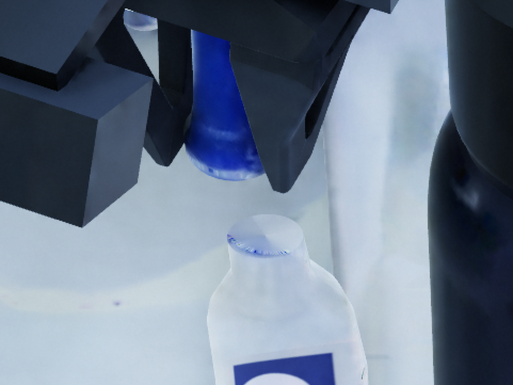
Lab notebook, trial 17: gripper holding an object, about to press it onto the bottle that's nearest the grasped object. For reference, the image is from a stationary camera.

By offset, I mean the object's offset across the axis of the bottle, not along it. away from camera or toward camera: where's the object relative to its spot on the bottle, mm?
away from camera, 7.5 mm

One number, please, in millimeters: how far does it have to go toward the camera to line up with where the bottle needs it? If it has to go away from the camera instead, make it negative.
+7.5 mm

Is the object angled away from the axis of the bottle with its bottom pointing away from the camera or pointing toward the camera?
Away

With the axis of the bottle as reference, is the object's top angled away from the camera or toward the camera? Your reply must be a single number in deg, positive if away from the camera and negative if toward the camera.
-11

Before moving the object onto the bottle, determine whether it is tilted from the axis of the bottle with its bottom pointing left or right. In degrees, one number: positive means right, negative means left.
2

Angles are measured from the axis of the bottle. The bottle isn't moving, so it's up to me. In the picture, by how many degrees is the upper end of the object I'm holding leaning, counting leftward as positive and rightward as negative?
2°

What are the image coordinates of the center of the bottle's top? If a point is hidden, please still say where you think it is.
x=265, y=235

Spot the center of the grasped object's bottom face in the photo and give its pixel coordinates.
x=234, y=147

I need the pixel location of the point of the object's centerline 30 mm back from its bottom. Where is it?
x=221, y=53

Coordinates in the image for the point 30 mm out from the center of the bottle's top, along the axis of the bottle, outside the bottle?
x=256, y=129

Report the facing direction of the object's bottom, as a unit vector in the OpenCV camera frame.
[0.03, 0.67, 0.74]

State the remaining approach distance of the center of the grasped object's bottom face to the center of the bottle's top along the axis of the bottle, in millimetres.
20.2 mm

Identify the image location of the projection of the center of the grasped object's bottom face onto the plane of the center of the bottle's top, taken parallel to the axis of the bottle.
x=240, y=218

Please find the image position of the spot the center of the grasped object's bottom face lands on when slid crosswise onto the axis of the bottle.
x=259, y=164
